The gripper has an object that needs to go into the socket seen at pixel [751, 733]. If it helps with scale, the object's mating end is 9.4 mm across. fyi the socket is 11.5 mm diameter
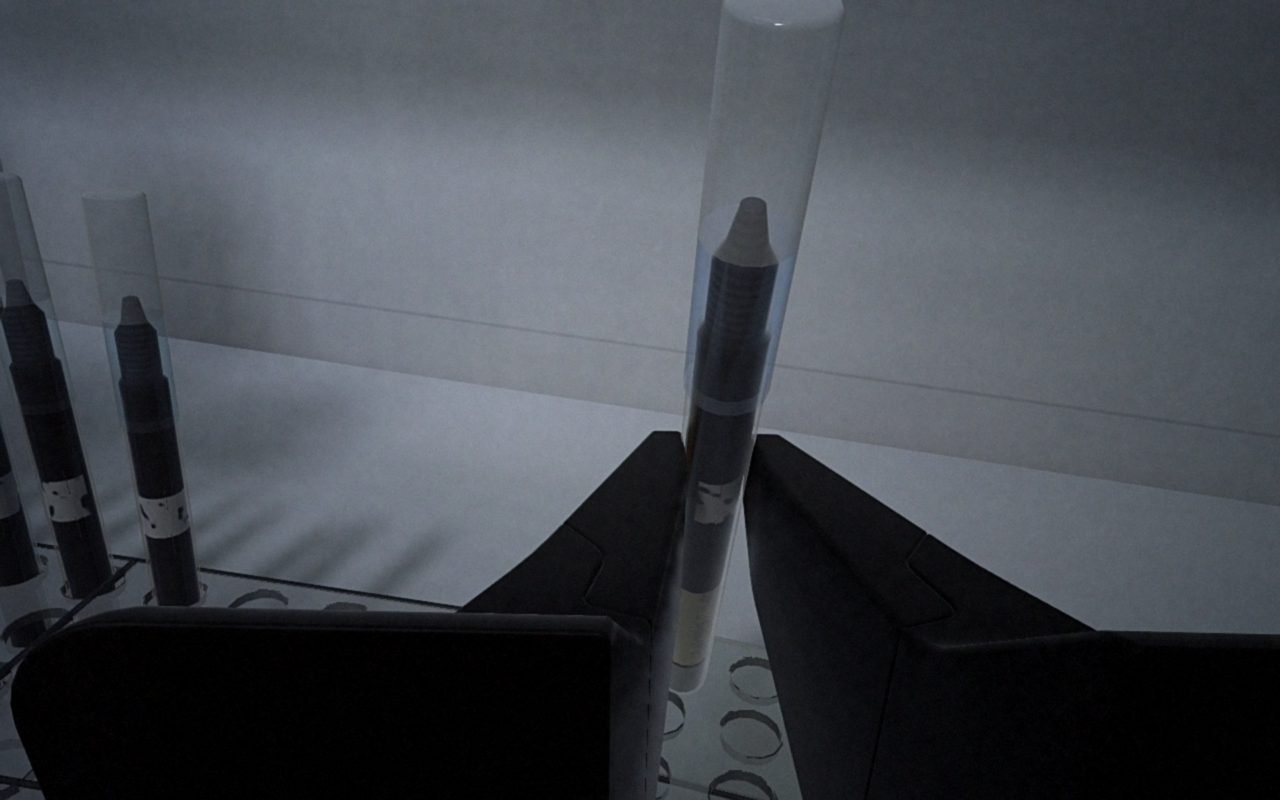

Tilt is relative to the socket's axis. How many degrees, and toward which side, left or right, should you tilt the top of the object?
2.1 degrees, left
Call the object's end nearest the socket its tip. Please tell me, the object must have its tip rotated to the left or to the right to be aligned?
To the right.
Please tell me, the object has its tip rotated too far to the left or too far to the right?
Too far to the left.
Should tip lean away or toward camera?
toward
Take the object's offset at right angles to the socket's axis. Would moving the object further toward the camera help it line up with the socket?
Yes
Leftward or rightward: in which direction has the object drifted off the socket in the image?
Leftward
